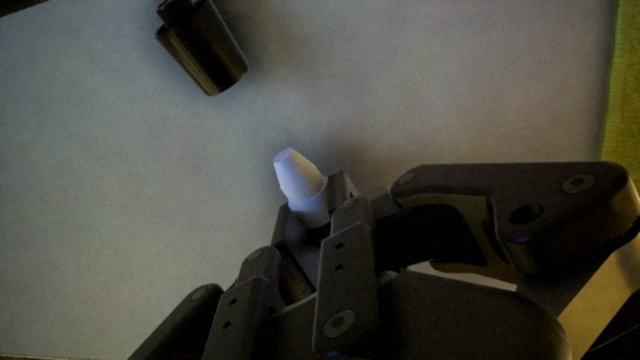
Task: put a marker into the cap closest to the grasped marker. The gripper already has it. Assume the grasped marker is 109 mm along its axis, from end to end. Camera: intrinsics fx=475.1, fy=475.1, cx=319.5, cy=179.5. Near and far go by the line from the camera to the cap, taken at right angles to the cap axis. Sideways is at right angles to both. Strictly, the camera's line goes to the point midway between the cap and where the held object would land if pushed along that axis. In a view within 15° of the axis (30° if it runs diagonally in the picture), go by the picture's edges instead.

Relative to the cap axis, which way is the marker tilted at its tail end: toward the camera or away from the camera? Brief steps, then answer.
Leading end at (282, 155)
30 mm back along its center line: (326, 218)
If it were straight, that would be at (325, 212)
The difference has a component of 5.4 px toward the camera
At about 1.59 px/mm, that's 5.4 / 1.59 = 3.4 mm
Its tail end leans asin(3.4 / 30) = 7° that way, so its leading end points away from the camera
Final answer: toward
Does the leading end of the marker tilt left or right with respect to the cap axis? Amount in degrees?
right, 2°
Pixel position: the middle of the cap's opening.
(227, 79)
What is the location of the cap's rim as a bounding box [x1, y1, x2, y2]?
[208, 65, 247, 94]
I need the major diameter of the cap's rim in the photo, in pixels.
47 px
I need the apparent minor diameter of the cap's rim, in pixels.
14 px
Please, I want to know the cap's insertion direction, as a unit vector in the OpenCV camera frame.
[-0.49, -0.69, -0.53]
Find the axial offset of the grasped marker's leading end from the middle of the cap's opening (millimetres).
31.2 mm
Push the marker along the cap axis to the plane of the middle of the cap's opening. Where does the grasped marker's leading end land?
(229, 82)
